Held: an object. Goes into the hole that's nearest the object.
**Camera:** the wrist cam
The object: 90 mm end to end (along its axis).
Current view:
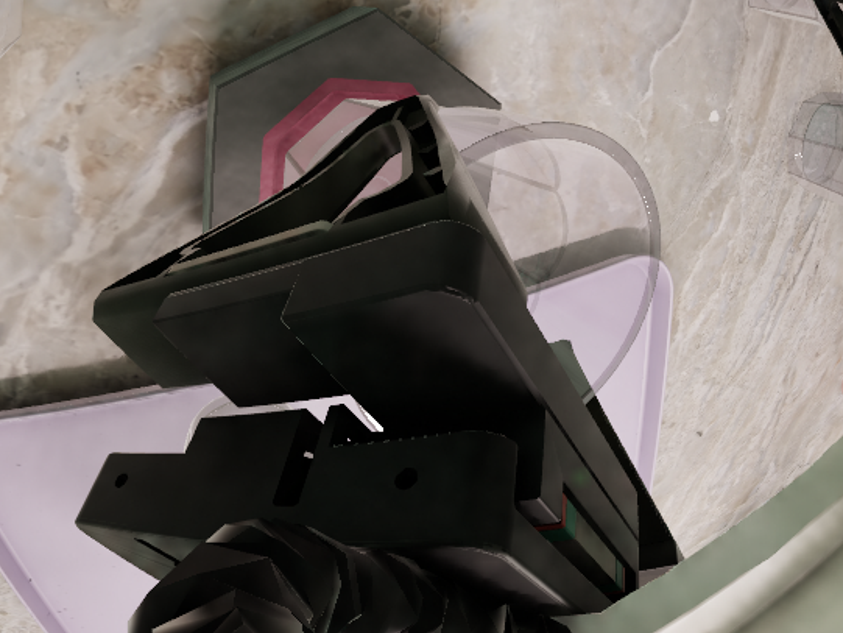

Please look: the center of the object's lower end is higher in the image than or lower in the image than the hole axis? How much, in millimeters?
higher, 2 mm
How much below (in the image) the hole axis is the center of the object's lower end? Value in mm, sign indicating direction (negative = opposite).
-2
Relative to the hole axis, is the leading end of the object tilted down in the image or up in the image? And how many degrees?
up, 2°
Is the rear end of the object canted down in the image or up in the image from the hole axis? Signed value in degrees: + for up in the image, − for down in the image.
-2
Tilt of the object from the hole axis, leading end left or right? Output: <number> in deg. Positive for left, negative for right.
+4
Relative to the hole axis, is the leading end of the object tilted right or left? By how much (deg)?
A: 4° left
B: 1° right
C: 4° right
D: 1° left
A
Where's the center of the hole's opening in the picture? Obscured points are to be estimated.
(361,181)
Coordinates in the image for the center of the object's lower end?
(371,190)
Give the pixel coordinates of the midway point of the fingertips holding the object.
(487,247)
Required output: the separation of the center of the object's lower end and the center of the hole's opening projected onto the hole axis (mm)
18 mm
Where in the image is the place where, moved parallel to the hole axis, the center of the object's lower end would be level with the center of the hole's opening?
(355,176)
